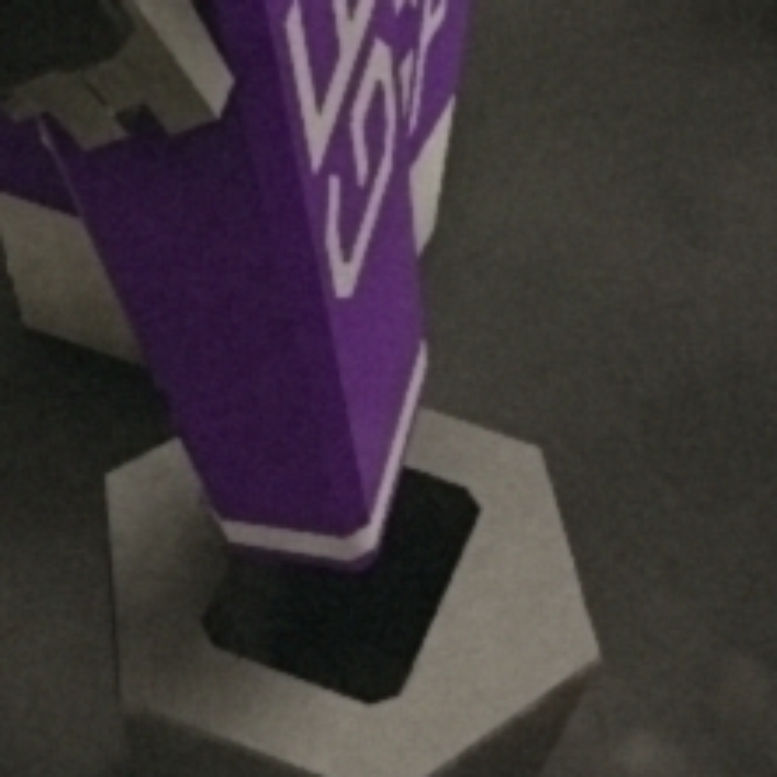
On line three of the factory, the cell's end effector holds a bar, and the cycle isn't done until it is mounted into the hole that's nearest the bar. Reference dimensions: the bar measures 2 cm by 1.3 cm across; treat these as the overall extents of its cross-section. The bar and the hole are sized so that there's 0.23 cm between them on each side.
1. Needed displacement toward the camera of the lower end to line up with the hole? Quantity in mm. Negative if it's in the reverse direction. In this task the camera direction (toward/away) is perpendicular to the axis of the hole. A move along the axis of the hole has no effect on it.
5.9
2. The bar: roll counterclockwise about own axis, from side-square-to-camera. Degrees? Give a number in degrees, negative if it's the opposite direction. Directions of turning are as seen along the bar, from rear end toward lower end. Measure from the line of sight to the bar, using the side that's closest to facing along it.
-27
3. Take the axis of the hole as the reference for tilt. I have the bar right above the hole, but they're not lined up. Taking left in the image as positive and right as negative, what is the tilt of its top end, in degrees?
12°
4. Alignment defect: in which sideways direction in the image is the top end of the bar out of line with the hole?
Left
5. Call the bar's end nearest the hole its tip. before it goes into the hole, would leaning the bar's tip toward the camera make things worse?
no
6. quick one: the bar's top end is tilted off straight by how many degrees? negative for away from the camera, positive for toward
+8°
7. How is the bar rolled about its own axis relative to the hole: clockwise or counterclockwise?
counterclockwise
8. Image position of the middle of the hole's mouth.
(346, 563)
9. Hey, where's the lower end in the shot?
(328, 467)
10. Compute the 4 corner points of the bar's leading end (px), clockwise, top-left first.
(287, 359), (432, 376), (374, 584), (221, 559)
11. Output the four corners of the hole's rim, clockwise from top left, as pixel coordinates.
(306, 430), (488, 495), (392, 714), (190, 637)
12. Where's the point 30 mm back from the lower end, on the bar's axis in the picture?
(243, 120)
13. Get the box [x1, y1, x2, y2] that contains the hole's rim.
[190, 430, 488, 714]
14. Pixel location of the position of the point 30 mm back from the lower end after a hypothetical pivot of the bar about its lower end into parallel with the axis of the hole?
(358, 73)
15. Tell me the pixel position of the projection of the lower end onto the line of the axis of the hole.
(350, 526)
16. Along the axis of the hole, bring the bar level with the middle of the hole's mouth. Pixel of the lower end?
(325, 505)
